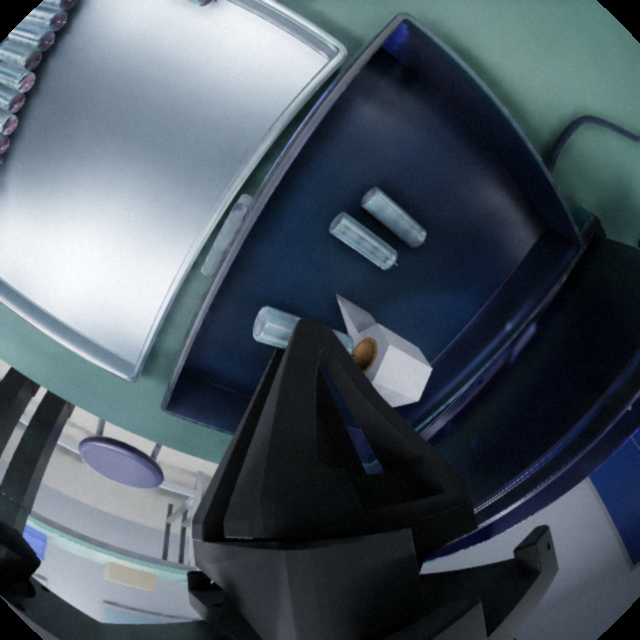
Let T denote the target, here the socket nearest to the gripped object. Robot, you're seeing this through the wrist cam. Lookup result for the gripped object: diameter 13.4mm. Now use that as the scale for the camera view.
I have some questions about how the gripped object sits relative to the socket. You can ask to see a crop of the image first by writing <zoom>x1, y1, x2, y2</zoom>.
<zoom>250, 260, 400, 410</zoom>
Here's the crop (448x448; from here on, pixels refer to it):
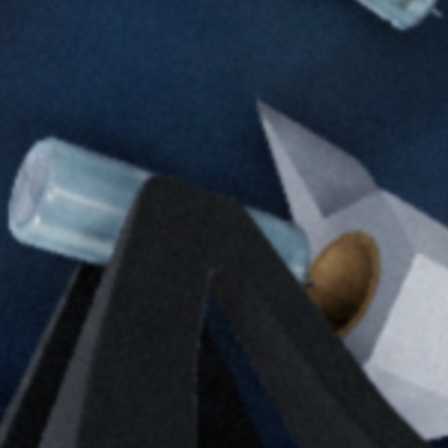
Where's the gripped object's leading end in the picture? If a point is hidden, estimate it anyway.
(306, 275)
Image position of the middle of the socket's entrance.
(336, 287)
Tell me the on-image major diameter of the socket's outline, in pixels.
101 px
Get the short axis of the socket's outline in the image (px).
58 px
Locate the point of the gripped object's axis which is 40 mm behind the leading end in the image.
(62, 197)
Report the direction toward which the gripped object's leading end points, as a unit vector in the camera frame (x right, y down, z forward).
[0.82, 0.30, 0.48]
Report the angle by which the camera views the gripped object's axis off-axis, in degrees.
52.9 degrees
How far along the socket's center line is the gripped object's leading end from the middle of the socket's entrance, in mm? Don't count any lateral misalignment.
4.5 mm
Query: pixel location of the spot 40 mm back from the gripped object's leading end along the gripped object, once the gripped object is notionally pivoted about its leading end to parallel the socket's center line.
(72, 157)
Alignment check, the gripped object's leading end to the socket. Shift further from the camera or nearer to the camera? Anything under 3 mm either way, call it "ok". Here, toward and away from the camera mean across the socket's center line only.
ok
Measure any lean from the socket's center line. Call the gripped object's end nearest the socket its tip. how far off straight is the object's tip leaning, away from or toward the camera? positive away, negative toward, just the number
+4.2°
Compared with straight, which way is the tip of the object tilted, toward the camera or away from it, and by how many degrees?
Away from the camera, 4.2°
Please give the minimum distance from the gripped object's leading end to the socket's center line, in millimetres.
2.0 mm
